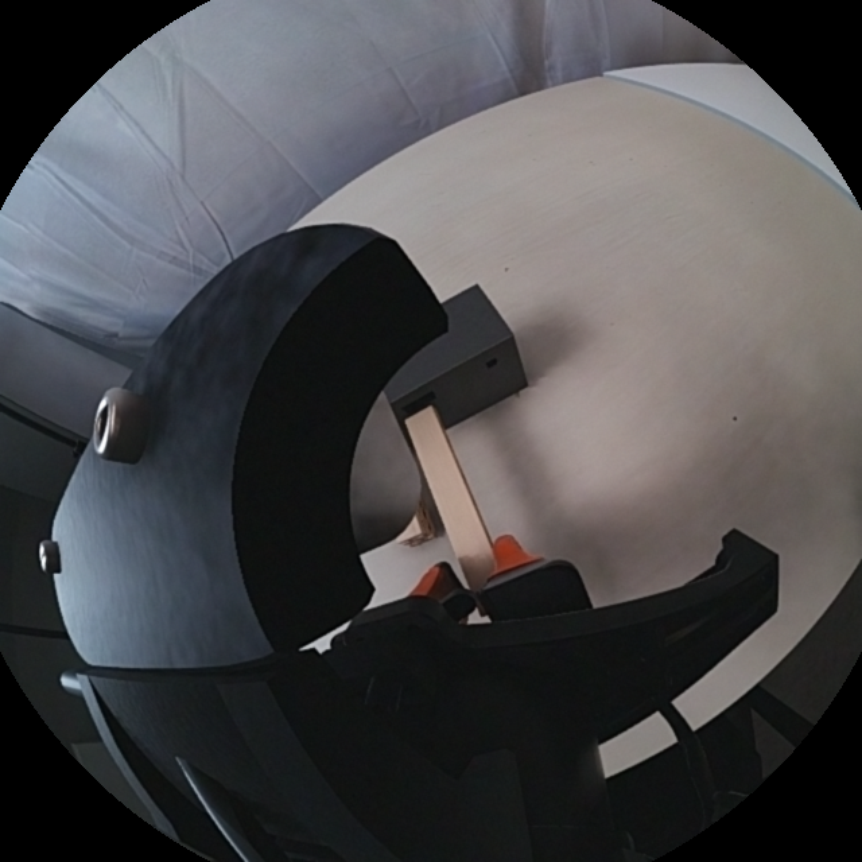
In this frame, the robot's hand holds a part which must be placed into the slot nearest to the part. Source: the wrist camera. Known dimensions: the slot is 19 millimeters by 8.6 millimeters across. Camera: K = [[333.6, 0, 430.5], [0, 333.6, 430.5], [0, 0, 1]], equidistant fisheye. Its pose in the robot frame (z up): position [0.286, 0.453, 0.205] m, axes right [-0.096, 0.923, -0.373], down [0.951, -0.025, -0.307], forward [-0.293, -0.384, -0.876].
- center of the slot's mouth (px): (419, 402)
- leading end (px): (420, 414)
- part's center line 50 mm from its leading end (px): (454, 499)
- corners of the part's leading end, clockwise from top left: (404, 419), (431, 404), (436, 408), (409, 423)
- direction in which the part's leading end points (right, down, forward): [-0.34, -0.84, 0.43]
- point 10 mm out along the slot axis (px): (425, 418)
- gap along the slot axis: 2.8 mm
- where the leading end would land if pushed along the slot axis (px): (418, 409)
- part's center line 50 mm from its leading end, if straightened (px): (454, 499)
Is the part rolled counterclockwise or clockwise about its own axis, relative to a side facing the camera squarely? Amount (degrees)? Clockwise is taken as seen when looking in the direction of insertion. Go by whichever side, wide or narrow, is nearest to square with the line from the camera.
counterclockwise, 16 deg
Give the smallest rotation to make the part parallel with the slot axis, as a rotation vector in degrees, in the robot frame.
[0, 0, 0]
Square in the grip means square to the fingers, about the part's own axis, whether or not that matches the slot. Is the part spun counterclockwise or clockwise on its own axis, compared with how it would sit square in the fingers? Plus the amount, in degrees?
counterclockwise, 2 deg
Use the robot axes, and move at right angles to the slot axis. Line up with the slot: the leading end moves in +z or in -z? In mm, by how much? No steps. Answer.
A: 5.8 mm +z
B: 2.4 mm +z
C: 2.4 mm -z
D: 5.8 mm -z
A
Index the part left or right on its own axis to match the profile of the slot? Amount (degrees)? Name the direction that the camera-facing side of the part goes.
right, 1 deg
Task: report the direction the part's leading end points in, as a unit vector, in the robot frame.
[-0.89, -0.46, 0.01]
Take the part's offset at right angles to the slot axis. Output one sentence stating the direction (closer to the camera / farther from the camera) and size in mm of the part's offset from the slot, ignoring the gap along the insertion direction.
The part is 6.5 mm farther from the camera.
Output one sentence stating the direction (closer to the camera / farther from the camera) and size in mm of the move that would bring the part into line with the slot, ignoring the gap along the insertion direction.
Move it 6.5 mm closer to the camera.
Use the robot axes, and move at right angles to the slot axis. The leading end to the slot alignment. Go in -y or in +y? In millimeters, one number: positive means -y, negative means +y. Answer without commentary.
-3.0
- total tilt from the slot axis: 1 deg
